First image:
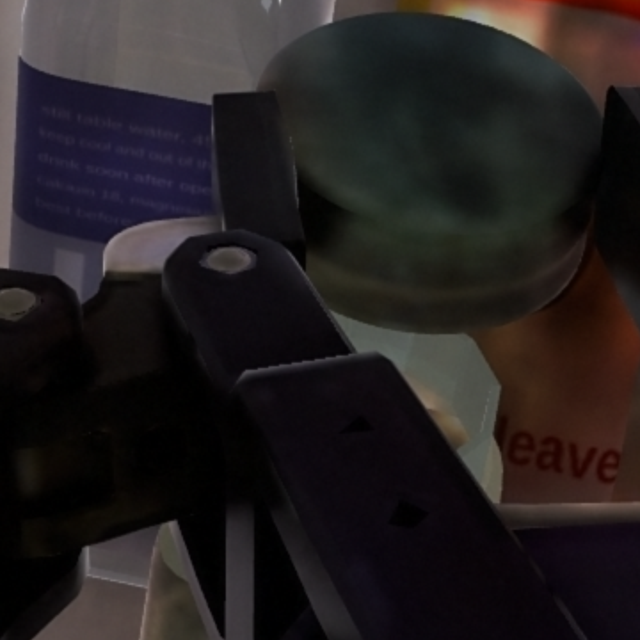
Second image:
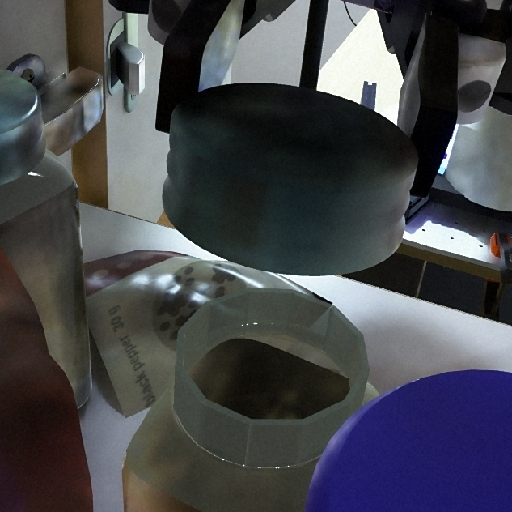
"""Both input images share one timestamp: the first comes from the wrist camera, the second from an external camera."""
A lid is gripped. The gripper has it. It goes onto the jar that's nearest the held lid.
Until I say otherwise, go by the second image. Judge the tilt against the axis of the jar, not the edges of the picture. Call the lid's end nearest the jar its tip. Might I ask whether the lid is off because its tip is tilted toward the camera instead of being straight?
Yes
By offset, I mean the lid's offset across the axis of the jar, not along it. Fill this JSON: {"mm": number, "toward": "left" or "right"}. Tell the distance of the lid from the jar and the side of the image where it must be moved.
{"mm": 1, "toward": "right"}
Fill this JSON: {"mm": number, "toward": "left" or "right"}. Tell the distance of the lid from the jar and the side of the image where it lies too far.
{"mm": 1, "toward": "left"}
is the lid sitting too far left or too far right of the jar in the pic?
too far left
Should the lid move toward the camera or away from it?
toward
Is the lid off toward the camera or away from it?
away
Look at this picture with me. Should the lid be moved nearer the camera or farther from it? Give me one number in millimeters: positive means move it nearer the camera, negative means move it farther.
+4 mm
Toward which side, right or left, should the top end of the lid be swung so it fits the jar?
left
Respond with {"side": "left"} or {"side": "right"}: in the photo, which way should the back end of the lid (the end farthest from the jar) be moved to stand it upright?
{"side": "left"}
